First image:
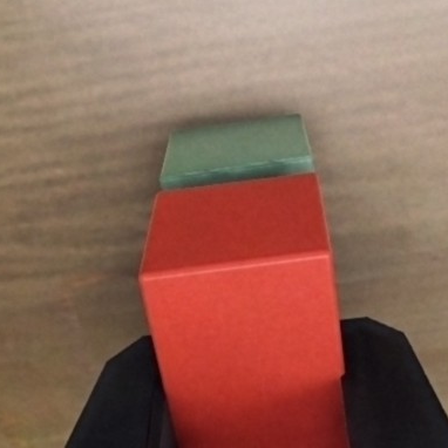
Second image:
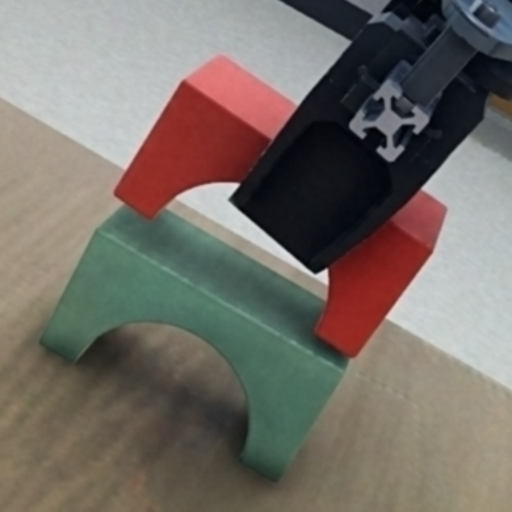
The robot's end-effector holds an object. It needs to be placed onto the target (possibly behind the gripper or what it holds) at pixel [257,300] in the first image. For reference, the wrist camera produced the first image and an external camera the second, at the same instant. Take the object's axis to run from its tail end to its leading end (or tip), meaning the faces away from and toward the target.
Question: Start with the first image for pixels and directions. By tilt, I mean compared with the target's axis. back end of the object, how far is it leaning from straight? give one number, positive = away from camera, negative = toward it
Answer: +5°
